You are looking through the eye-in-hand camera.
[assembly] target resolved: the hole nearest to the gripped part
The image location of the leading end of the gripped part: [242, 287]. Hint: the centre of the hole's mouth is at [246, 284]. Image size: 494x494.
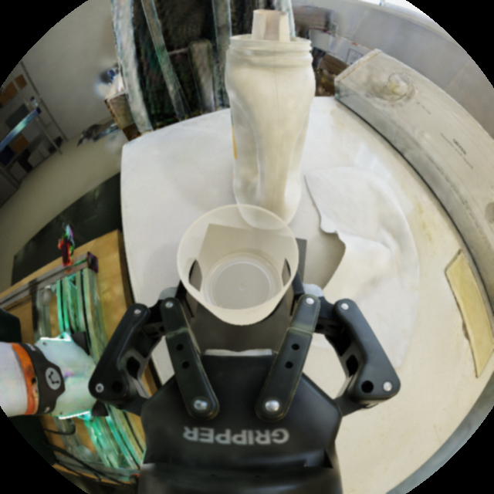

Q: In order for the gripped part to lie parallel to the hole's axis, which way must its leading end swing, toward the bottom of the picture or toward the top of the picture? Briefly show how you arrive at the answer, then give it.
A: Leading end at [242, 287]
50 mm back along its center line: [237, 258]
If it were straight, that would be at [238, 267]
The difference has a component of 9.5 px toward the top of the picture
At about 1.7 px/mm, that's 9.5 / 1.7 = 5.6 mm
Its upper end leans asin(5.6 / 50) = 6° that way, so its leading end points toward the bottom of the picture
Final answer: up
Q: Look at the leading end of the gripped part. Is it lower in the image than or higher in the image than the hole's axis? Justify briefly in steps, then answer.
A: Leading end at [242, 287], hole at [246, 284]
Gap along the axis ≈ 5.7 mm
Pushed straight in, it lands at [242, 289]
Its miss has a component of 5.0 px toward the bottom of the picture
Scale that way ≈ 1.19 px/mm
Offset = 5.0 / 1.19 = 4.2 mm
Final answer: lower
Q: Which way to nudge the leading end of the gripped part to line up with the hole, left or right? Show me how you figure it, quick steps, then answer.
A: Leading end at [242, 287], hole at [246, 284]
Gap along the axis ≈ 5.7 mm
Pushed straight in, it lands at [242, 289]
Its miss has a component of 3.9 px left
Scale that way ≈ 1.23 px/mm
Offset = 3.9 / 1.23 = 3.2 mm
Final answer: right
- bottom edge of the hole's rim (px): [246, 324]
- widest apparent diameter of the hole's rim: 79 px
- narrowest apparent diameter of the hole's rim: 76 px
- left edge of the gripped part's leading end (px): [206, 287]
